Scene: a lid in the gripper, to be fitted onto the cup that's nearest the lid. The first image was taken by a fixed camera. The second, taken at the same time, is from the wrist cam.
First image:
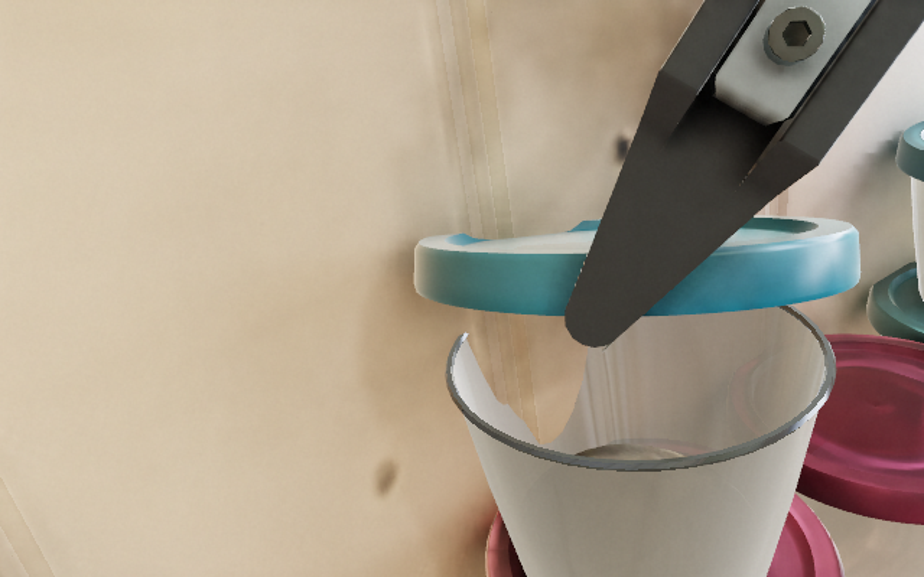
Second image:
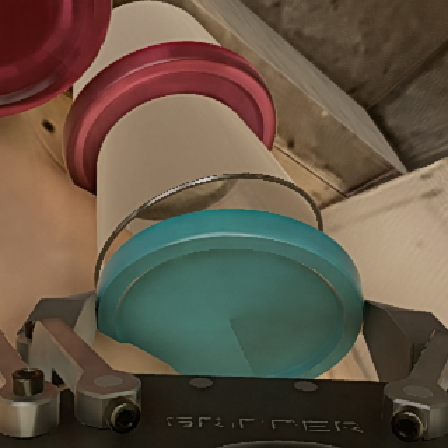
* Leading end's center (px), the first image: [620, 274]
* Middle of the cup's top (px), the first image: [625, 343]
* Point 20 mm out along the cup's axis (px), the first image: [621, 255]
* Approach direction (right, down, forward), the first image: [0.15, 0.90, 0.40]
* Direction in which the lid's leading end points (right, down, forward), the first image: [0.06, 0.99, 0.16]
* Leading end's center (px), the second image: [228, 303]
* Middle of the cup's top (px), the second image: [212, 264]
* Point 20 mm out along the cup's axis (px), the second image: [230, 313]
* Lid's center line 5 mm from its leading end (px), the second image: [229, 316]
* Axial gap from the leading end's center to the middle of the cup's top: 16.0 mm
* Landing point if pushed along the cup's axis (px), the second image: [214, 264]
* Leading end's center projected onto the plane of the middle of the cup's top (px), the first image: [624, 345]
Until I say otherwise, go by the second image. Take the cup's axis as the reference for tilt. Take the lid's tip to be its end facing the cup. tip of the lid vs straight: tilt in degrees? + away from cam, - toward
+6°
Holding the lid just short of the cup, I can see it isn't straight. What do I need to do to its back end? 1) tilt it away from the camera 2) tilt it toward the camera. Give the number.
1
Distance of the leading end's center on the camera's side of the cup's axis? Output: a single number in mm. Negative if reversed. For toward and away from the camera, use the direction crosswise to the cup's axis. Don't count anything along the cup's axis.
-0.4
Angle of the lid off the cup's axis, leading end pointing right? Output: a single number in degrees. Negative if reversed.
15
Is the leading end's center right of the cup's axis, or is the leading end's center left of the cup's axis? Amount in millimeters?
Right, 0.4 mm
